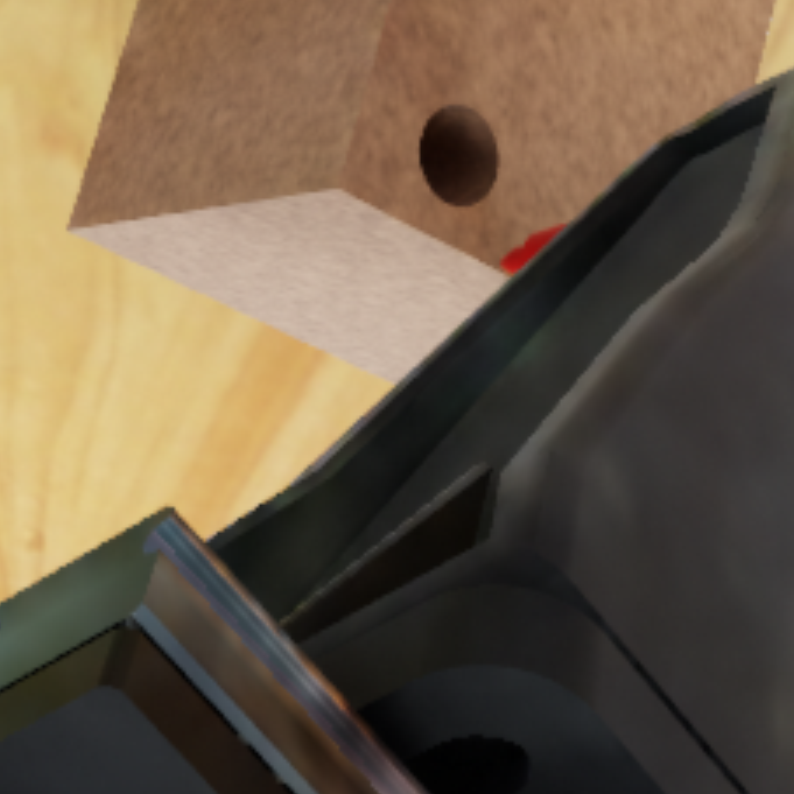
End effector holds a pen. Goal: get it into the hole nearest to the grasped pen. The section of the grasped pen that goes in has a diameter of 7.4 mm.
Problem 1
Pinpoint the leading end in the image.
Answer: [505, 263]
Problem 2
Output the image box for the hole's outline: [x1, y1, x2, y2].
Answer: [419, 104, 498, 207]
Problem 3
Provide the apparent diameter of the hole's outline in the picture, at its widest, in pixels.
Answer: 103
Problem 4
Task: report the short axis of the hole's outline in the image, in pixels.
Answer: 79
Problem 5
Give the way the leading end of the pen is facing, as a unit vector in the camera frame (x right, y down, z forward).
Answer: [-0.54, 0.07, 0.84]
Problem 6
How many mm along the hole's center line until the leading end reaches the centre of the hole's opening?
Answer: 2 mm
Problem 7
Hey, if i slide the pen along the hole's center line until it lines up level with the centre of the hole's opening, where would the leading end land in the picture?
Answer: [489, 264]
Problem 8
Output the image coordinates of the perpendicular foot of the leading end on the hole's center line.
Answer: [475, 153]
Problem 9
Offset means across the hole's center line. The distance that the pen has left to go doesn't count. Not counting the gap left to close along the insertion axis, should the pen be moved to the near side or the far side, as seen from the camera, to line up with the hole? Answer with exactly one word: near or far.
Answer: near
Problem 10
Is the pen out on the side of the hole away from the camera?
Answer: Yes
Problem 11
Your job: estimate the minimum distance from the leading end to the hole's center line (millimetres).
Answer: 9
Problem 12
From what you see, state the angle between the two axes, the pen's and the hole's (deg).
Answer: 4
